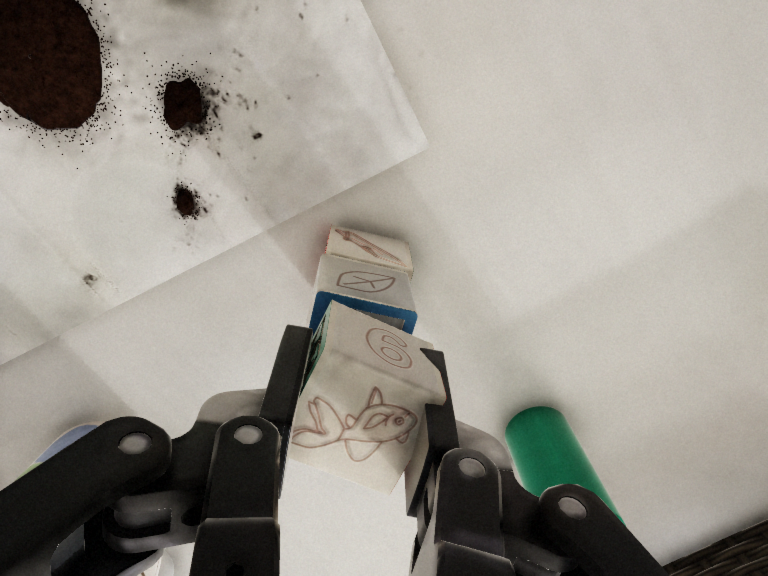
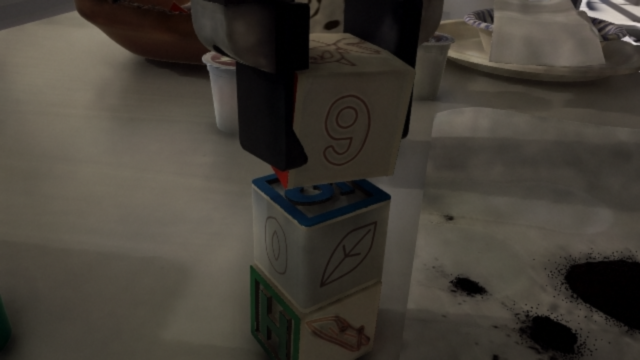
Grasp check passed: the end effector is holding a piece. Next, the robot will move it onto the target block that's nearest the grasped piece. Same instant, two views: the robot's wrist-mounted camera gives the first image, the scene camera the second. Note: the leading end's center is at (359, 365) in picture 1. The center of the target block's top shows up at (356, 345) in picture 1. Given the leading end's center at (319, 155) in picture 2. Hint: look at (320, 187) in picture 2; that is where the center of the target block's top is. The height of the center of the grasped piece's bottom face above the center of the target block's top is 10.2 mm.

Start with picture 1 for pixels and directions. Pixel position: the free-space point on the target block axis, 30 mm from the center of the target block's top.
(356, 408)

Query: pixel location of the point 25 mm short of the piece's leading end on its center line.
(358, 415)

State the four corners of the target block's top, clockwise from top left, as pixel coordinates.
(316, 290), (420, 313), (393, 396), (296, 377)

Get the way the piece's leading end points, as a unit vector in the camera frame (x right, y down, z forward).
[-0.04, -0.33, 0.94]

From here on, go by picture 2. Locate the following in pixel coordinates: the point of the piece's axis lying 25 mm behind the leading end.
(330, 68)

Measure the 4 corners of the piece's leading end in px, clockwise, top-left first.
(251, 135), (345, 127), (392, 177), (286, 191)

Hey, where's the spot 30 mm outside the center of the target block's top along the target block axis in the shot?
(325, 86)

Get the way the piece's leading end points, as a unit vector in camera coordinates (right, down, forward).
[-0.11, 0.85, 0.52]

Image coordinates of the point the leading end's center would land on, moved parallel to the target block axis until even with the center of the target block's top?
(318, 188)

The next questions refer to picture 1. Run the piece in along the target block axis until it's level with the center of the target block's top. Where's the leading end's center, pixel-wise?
(359, 346)

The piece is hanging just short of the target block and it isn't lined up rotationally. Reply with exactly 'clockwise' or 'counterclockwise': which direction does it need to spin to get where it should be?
counterclockwise

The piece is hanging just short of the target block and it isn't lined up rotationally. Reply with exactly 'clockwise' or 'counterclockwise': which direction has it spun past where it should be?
clockwise

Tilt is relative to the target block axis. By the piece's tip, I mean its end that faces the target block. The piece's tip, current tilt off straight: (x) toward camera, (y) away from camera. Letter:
y

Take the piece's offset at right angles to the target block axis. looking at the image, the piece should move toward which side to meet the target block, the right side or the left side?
the left side

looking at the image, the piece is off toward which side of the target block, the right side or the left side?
the right side

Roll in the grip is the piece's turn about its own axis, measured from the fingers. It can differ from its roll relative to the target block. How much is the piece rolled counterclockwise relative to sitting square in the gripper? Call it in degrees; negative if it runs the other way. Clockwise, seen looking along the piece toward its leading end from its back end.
-15

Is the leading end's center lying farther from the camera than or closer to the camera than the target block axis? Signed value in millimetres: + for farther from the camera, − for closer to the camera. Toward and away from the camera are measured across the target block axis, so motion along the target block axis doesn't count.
0.3

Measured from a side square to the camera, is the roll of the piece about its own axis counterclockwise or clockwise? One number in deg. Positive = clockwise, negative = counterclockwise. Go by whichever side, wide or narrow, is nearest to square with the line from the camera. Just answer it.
25
